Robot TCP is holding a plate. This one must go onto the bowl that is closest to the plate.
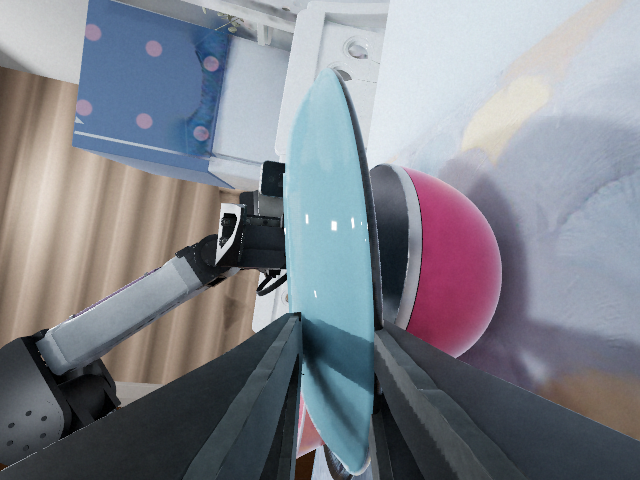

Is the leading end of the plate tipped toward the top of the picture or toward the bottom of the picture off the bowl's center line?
Up
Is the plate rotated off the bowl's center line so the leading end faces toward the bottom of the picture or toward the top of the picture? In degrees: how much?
12° up
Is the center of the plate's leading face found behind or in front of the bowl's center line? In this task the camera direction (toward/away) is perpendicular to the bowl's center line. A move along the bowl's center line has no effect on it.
In front
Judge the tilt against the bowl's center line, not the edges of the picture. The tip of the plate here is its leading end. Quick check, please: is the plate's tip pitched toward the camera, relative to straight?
Yes
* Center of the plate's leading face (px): [325, 259]
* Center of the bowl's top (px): [357, 262]
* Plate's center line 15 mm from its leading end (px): [299, 260]
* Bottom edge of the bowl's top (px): [342, 361]
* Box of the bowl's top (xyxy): [332, 162, 409, 372]
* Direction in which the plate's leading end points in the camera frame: [0.99, -0.05, 0.12]
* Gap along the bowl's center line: 22.3 mm
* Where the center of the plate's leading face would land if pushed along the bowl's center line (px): [361, 264]
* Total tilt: 13°
